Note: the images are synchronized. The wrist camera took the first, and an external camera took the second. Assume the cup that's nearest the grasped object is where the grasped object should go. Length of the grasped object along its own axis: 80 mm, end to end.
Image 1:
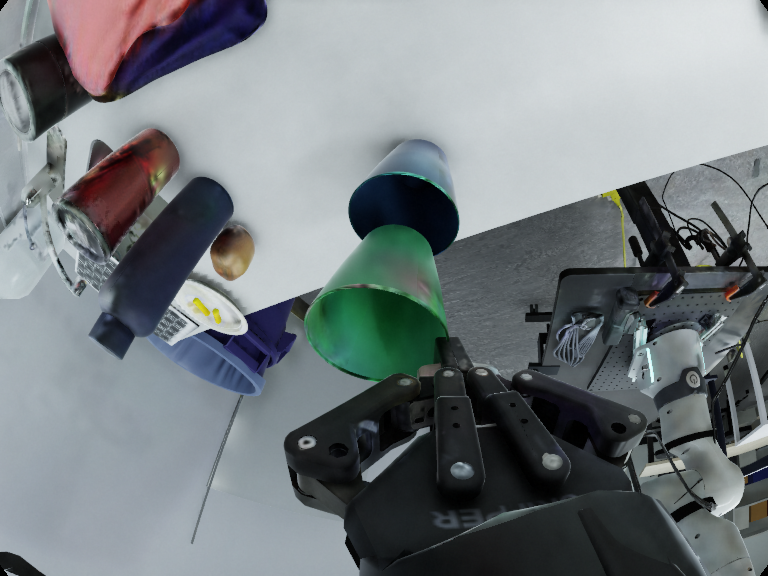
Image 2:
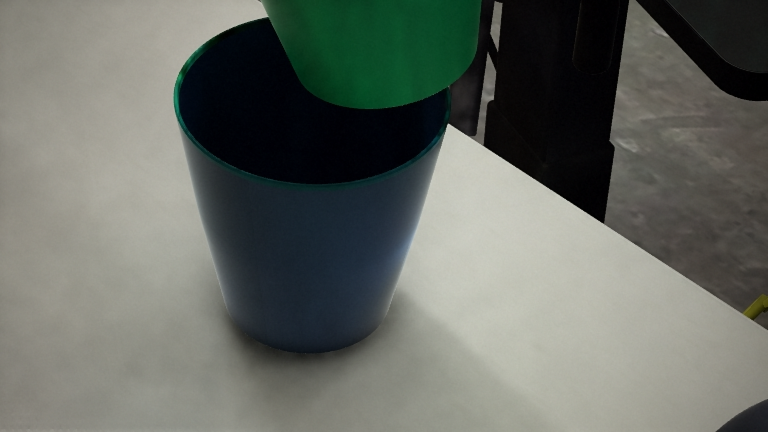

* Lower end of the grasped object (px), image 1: (396, 255)
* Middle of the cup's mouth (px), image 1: (402, 221)
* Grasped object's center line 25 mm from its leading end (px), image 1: (391, 277)
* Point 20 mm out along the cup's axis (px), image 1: (397, 240)
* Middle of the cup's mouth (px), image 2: (312, 95)
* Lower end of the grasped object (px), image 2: (386, 52)
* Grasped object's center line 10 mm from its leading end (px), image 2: (380, 23)
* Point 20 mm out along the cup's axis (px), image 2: (314, 39)
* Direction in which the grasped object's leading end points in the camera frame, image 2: [0.15, 0.75, 0.64]
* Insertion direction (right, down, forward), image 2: [-0.05, 0.74, 0.67]
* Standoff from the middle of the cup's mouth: 15.0 mm
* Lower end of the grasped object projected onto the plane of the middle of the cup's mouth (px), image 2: (383, 93)
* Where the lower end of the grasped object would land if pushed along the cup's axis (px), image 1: (400, 241)
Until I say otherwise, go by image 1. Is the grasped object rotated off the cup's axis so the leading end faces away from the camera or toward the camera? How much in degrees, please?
Away, 11°
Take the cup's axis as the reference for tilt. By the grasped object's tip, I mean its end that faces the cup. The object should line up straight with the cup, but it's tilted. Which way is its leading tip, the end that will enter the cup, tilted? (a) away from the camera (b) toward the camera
a
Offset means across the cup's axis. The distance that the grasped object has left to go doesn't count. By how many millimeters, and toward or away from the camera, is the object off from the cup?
20.2 mm away from the camera.
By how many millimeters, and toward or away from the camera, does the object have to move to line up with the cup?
20.2 mm toward the camera.
